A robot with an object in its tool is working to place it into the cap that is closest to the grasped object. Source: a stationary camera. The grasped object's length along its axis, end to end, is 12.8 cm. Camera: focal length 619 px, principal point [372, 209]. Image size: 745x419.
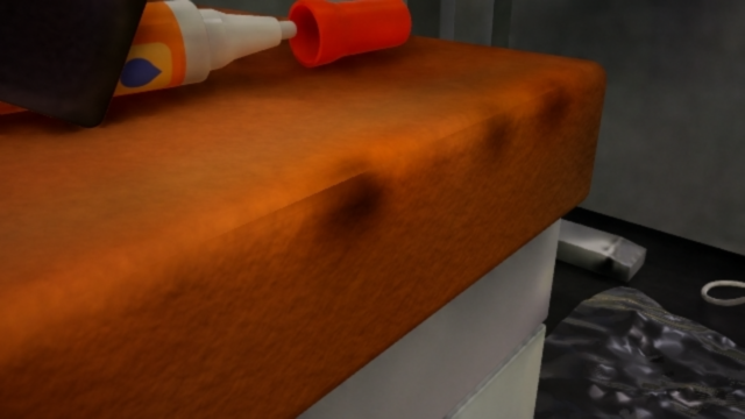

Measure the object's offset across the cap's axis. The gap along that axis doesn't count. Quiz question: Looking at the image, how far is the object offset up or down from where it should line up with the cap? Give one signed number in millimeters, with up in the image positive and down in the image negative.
+1.5 mm

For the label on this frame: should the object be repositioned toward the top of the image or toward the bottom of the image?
Bottom

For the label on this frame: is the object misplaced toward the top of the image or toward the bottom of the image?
Top
